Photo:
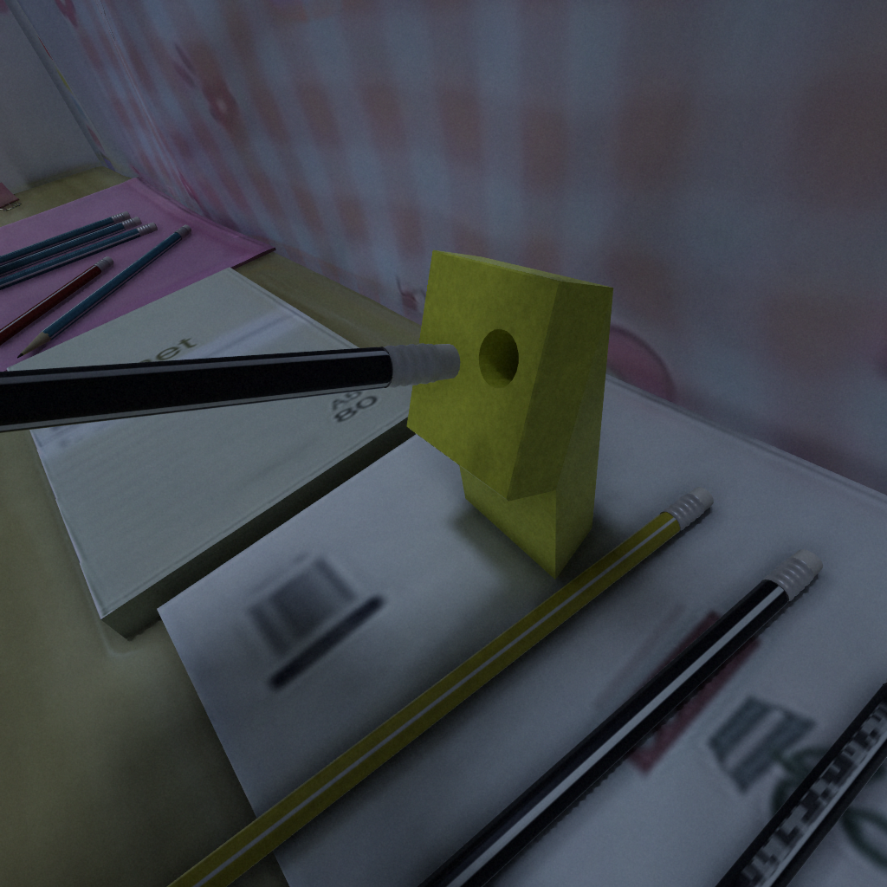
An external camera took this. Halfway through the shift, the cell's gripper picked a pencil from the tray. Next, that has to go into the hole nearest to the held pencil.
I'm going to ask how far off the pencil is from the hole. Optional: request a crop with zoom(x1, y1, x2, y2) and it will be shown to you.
zoom(320, 240, 580, 500)
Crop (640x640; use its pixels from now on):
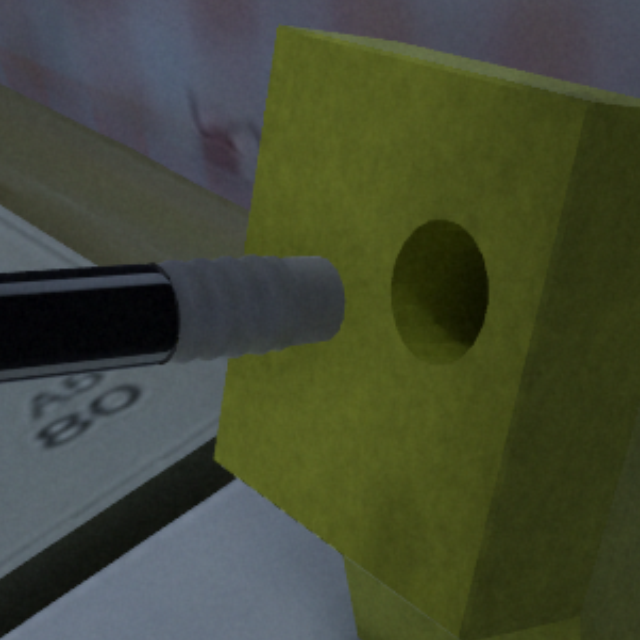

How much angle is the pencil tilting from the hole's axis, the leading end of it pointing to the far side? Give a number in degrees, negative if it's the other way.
-1

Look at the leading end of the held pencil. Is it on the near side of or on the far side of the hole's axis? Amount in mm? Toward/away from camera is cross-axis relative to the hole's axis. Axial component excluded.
0.2 mm to the near side

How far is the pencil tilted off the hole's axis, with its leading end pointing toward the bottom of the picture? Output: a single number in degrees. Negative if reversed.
-4

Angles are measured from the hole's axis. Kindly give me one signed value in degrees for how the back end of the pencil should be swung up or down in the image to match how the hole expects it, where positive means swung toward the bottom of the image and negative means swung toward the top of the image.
-4°
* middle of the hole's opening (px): (437, 293)
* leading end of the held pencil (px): (325, 298)
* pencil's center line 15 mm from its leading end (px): (157, 314)
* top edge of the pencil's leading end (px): (323, 255)
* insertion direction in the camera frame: [0.80, -0.10, 0.59]
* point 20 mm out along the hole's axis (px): (238, 295)
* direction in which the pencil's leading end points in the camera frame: [0.81, -0.16, 0.56]
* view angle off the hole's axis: 47 degrees
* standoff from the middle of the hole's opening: 11.9 mm
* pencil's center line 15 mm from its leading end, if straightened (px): (158, 300)
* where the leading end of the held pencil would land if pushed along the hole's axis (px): (439, 297)
